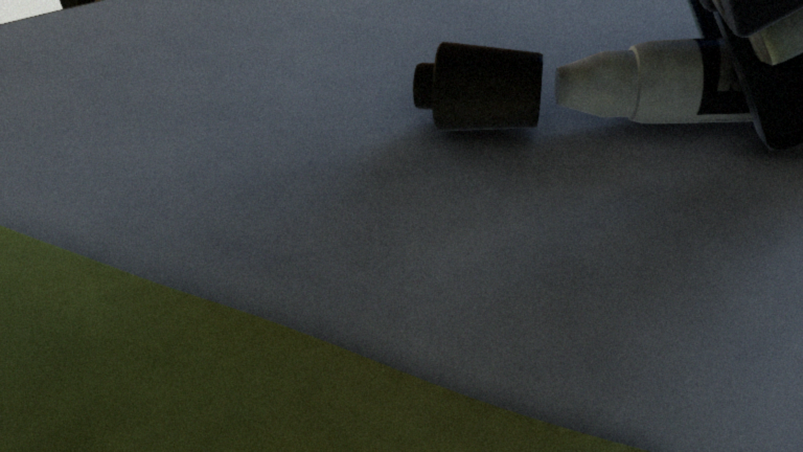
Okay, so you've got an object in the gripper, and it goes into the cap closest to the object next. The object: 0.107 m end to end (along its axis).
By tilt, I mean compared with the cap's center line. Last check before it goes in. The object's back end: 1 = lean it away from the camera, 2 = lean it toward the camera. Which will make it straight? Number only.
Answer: 2
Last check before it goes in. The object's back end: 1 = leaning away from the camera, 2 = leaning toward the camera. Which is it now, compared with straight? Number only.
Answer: 1
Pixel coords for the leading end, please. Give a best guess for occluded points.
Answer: (557, 86)
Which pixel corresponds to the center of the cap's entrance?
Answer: (540, 90)
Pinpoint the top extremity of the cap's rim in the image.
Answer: (542, 56)
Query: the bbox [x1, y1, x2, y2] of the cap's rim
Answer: [537, 57, 542, 124]
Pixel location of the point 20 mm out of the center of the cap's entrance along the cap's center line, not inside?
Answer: (634, 94)
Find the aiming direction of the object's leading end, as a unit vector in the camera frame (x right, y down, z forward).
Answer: [-1.00, 0.03, 0.07]
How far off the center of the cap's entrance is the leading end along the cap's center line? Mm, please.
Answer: 4 mm
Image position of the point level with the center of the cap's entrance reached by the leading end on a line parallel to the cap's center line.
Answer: (540, 85)
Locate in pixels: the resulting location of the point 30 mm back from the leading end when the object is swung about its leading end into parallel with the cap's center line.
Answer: (700, 91)
